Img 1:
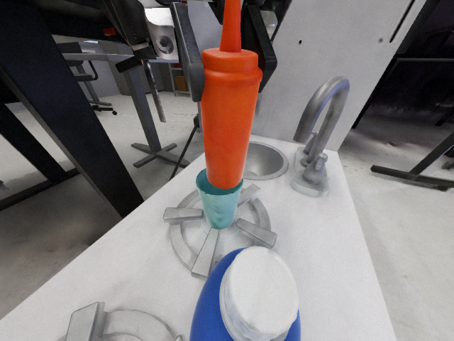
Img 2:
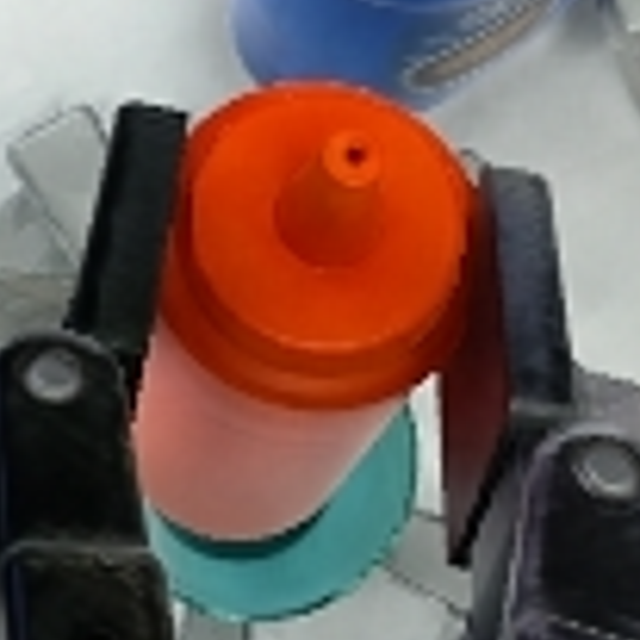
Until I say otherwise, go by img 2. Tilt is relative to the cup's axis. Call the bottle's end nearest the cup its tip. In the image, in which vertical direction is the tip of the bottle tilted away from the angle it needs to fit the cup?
Down

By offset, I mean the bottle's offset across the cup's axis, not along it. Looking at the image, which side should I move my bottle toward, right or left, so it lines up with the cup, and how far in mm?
Right, 3.3 mm

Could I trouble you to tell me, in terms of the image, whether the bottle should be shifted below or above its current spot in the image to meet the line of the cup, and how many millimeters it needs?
Below, 4.8 mm

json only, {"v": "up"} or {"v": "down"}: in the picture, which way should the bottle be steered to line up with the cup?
{"v": "down"}

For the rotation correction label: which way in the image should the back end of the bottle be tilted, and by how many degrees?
Left, 4°

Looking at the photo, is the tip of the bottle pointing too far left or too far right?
It's pointing too far left.

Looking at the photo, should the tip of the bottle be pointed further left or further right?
It should be pointed further right.
